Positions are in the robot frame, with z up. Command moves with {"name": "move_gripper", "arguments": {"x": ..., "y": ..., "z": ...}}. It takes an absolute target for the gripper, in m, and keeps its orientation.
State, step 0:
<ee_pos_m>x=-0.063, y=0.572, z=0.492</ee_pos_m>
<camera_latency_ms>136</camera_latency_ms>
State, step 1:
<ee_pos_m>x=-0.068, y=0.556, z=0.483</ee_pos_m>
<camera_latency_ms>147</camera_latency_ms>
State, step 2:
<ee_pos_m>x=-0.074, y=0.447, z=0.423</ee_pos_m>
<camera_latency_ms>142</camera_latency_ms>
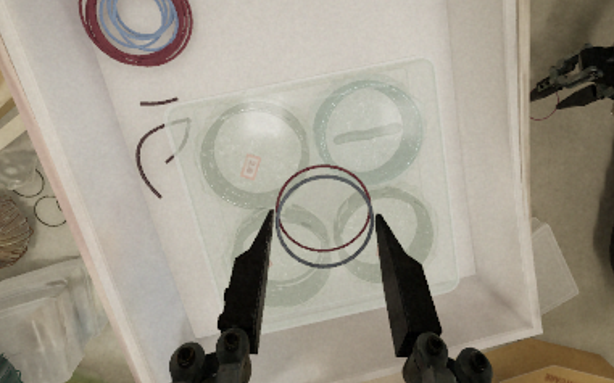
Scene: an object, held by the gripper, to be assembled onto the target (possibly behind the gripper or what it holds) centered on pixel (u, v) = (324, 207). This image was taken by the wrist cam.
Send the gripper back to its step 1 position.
{"name": "move_gripper", "arguments": {"x": -0.068, "y": 0.556, "z": 0.483}}
